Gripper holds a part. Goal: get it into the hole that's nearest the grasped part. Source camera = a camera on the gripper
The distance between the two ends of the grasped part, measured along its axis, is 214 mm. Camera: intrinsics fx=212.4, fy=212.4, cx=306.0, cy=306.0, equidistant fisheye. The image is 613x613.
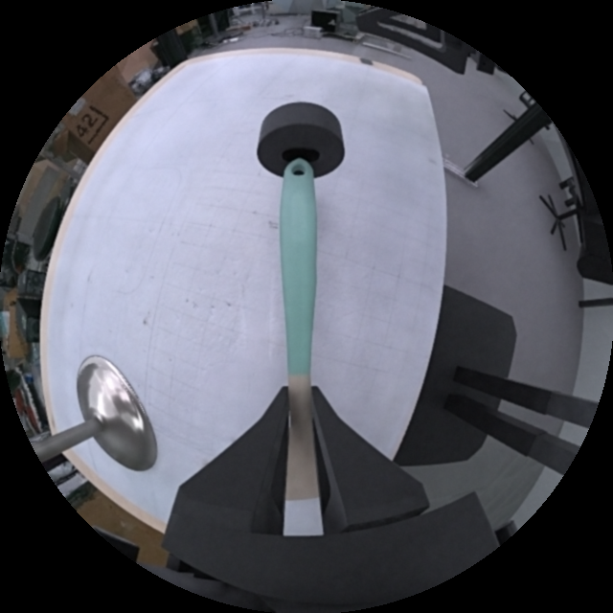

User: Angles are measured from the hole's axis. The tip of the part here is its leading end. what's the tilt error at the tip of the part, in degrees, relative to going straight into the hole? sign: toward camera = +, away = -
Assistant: +6.8°
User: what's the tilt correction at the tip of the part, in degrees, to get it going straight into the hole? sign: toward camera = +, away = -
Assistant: -6.8°
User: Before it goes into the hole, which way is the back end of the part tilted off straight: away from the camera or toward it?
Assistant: The back end is tilted 6.8° away from the camera.
